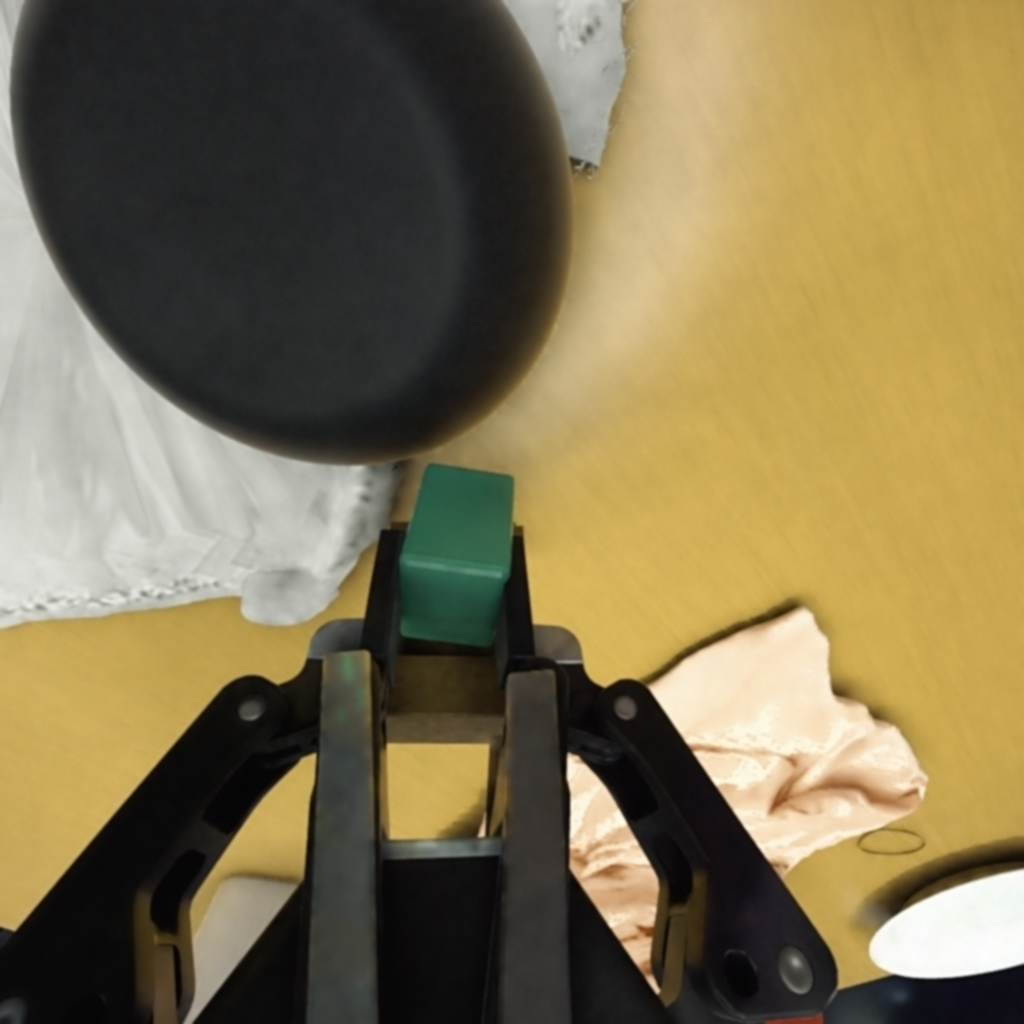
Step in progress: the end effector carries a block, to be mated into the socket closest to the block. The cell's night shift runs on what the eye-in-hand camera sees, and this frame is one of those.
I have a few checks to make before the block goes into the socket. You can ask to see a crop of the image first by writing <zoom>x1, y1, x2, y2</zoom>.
<zoom>350, 420, 600, 670</zoom>
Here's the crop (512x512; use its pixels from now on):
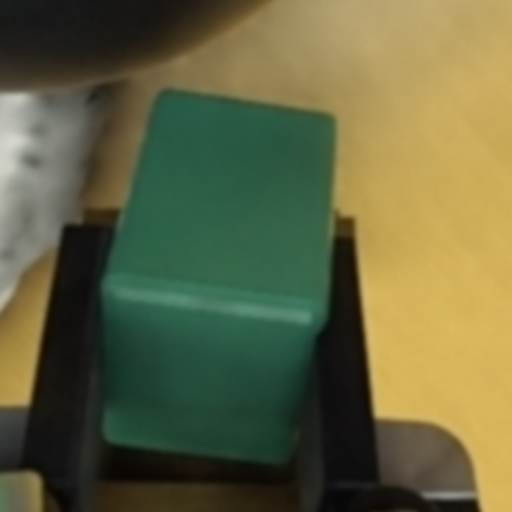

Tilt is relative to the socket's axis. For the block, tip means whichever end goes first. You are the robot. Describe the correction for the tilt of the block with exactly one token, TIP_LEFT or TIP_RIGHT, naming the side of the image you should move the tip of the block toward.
TIP_RIGHT

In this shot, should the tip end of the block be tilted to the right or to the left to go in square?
It should be tilted to the right.

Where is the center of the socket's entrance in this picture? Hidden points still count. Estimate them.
(203, 355)

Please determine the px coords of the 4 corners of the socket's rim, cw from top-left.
(121, 245), (302, 251), (300, 485), (82, 481)

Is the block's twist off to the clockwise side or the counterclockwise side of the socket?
clockwise

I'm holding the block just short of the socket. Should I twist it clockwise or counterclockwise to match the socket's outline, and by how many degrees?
Counterclockwise, 4 degrees.

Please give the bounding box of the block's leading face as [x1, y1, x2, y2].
[101, 247, 306, 469]

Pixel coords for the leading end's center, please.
(214, 349)

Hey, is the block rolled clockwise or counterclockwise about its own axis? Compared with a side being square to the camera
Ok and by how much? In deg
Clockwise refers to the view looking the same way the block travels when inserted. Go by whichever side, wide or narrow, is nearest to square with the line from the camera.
Clockwise, 2°

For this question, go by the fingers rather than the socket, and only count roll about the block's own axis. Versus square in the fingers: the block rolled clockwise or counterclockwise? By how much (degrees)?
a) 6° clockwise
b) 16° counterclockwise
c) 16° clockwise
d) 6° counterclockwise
a

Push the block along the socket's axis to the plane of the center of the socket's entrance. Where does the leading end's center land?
(214, 364)

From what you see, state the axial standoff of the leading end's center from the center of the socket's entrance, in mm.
4.7 mm

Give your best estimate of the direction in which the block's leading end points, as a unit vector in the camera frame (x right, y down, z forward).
[-0.16, 0.71, 0.68]

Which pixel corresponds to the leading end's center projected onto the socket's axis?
(202, 340)

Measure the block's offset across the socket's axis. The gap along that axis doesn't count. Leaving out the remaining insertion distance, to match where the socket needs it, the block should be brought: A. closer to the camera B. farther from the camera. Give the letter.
B

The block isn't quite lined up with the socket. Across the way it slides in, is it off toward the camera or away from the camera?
toward

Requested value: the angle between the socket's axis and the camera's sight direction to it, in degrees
32°

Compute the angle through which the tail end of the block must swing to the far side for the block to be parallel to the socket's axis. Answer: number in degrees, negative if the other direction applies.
-4

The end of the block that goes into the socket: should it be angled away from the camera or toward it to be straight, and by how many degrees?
Away from the camera, 4°

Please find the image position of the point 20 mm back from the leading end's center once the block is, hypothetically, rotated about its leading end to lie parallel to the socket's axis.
(211, 278)
